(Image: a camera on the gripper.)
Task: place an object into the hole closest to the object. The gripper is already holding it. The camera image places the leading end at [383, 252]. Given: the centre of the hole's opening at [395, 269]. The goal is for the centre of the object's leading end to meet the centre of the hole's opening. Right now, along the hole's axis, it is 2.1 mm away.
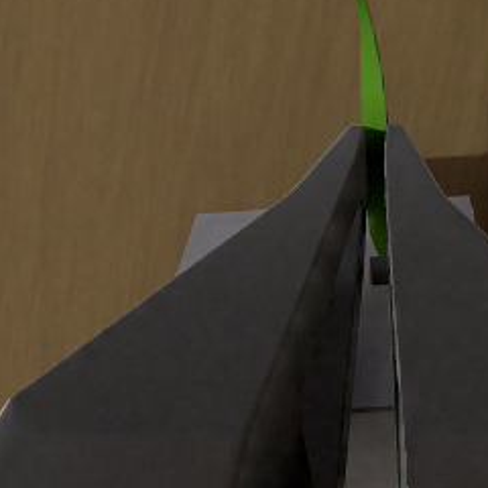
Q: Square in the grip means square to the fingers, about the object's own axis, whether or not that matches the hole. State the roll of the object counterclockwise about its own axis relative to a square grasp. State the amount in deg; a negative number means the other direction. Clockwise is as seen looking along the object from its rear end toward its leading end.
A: -7
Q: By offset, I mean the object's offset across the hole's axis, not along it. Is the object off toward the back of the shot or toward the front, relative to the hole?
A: Toward the back
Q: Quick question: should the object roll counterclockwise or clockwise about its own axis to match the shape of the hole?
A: Counterclockwise
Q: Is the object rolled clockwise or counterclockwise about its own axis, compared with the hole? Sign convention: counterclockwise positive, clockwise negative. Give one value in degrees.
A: -10
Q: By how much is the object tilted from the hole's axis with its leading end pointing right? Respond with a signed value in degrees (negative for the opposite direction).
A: -1
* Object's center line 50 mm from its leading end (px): [366, 66]
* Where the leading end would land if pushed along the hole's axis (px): [384, 259]
